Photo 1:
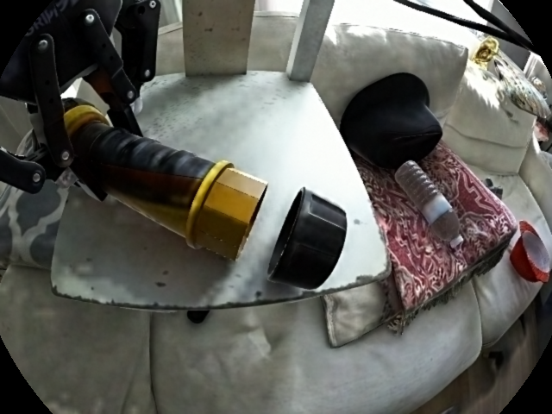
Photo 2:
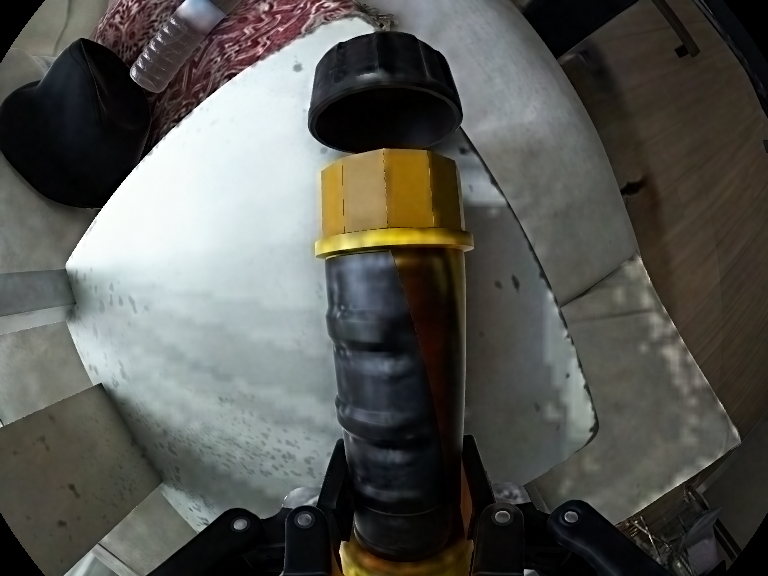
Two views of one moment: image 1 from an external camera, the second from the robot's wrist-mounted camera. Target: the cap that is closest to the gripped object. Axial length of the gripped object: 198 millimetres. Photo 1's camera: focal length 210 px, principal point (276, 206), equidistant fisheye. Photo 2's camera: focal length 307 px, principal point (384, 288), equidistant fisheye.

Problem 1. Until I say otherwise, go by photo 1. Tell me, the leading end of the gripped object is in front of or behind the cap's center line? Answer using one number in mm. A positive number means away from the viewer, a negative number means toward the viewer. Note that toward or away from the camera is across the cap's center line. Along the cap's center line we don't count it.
2.2

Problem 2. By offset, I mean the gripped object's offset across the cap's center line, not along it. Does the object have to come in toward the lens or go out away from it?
in

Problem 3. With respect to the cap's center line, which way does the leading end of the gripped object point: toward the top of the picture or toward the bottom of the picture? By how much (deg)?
0.8° down
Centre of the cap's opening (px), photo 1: (284, 232)
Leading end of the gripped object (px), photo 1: (252, 222)
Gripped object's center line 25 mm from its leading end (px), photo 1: (210, 204)
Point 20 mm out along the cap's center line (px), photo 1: (248, 218)
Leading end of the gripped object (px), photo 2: (390, 176)
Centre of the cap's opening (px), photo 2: (385, 126)
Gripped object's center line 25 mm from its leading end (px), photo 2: (394, 250)
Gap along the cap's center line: 17.7 mm
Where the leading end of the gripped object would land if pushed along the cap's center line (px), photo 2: (386, 129)
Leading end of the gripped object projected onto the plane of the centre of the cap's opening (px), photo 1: (283, 234)

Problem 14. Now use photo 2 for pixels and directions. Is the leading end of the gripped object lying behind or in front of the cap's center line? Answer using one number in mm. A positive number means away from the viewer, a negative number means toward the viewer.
2.5
